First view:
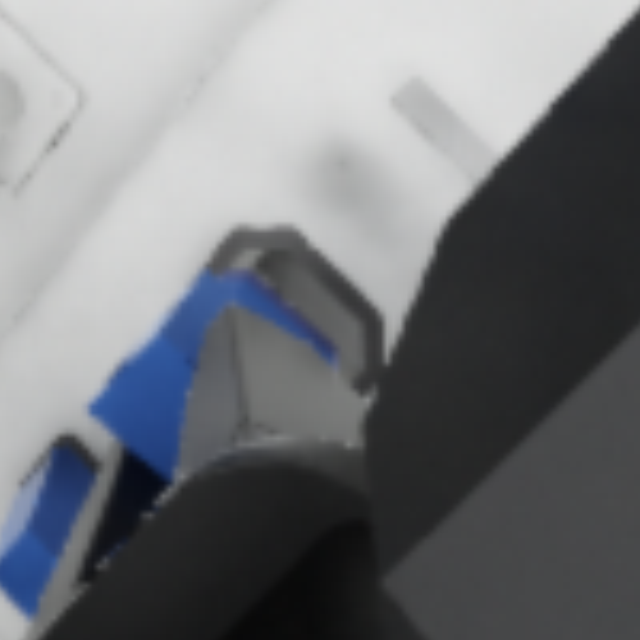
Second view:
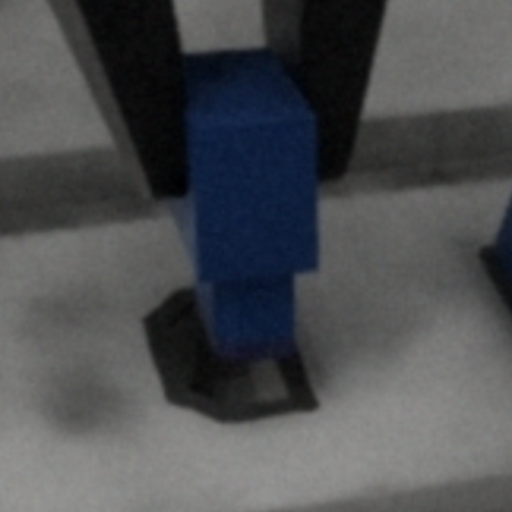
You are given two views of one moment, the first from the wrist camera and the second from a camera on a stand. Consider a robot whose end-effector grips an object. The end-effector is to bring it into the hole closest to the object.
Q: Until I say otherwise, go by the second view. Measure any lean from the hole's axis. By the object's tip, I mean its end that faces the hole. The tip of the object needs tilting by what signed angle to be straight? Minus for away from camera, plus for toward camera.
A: -12°
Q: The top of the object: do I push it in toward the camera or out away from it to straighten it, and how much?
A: In toward the camera, 12 degrees
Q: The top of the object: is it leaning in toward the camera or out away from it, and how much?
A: Out away from the camera, 12 degrees
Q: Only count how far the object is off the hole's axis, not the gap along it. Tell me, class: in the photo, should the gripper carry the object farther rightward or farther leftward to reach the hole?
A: It should carry it farther leftward.
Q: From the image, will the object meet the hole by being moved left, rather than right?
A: Yes
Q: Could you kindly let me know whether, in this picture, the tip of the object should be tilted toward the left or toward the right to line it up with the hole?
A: The tip should be tilted toward the left.
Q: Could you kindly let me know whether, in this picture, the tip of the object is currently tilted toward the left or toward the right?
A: The tip is tilted toward the right.
